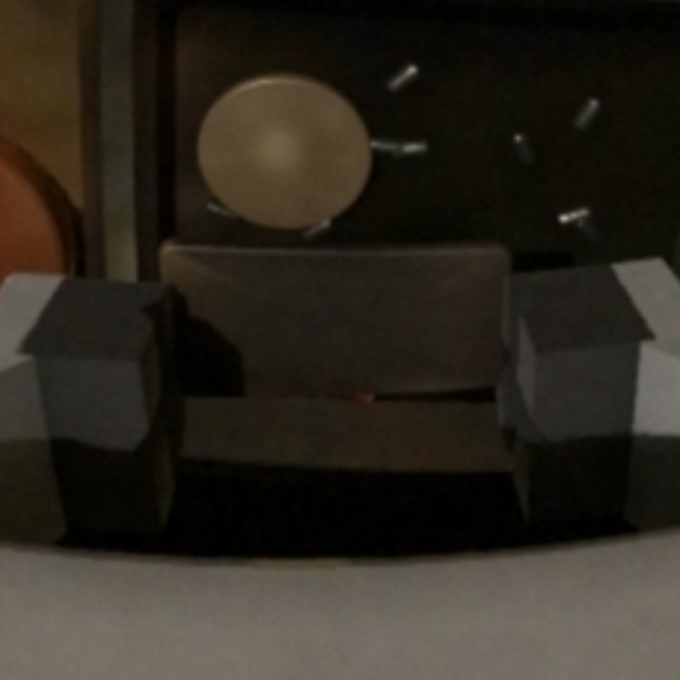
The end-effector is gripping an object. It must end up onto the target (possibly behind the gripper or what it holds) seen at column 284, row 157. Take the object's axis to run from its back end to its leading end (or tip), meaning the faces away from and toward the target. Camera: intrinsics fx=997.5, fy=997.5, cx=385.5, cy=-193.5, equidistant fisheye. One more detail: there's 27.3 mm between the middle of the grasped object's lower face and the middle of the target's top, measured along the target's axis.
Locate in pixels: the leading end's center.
(339, 313)
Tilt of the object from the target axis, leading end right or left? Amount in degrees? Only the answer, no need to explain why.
Left, 1 degree
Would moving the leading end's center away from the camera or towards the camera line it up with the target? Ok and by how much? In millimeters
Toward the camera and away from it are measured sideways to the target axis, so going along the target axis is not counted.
Towards, 1.5 mm
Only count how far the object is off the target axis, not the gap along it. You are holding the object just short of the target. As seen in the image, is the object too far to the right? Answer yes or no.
Yes
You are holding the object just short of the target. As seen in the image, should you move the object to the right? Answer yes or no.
No
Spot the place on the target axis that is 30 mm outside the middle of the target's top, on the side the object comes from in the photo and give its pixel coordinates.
(264, 312)
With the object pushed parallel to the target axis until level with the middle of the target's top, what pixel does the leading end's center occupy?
(341, 173)
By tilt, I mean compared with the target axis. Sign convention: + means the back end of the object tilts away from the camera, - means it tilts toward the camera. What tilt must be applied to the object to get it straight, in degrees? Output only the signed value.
+8
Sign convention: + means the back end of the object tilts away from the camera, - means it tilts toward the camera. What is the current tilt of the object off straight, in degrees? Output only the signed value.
-8
